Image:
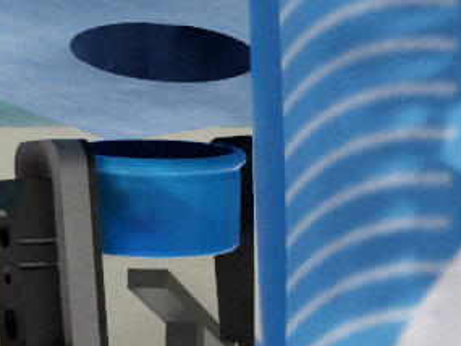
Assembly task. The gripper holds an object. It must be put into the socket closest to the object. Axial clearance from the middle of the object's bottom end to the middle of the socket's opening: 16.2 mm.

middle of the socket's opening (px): (165, 53)
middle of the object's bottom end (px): (155, 147)
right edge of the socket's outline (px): (260, 60)
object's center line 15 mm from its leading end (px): (156, 232)
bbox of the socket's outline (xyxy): [69, 22, 259, 82]
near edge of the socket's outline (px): (165, 22)
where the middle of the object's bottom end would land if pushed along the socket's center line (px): (157, 57)
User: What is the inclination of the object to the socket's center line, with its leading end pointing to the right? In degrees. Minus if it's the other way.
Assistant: -2.2
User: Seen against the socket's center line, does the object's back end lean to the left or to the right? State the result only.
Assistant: right
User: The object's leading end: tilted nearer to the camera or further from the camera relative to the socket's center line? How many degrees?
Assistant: nearer, 20.3 degrees
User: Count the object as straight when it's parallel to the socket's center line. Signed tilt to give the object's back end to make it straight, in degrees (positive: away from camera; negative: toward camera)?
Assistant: -20.3°
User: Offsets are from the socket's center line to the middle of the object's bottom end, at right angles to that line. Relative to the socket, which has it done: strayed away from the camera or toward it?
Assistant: away
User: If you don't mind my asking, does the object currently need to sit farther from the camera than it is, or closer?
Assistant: closer
